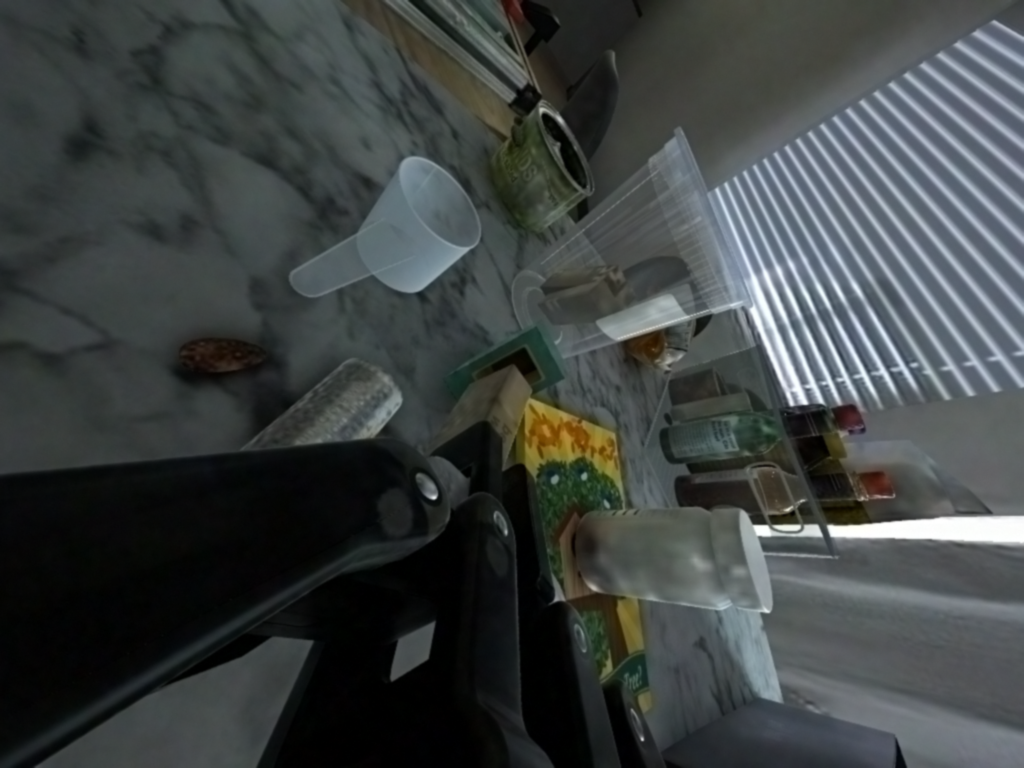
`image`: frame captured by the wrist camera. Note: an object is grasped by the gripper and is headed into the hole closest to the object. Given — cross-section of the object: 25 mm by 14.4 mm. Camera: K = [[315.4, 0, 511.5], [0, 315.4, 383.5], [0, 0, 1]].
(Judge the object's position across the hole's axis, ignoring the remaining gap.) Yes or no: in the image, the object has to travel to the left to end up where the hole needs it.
No

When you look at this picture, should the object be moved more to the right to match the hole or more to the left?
right

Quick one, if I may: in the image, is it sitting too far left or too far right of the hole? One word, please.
left

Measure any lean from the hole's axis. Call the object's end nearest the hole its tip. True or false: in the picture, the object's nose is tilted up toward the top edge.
True

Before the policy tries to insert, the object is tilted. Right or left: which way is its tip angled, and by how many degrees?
Right, 8 degrees

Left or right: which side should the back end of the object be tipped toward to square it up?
Right

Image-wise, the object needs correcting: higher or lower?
Higher

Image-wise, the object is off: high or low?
Low

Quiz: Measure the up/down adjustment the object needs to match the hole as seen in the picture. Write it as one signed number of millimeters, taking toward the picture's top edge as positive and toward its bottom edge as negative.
+0.9 mm
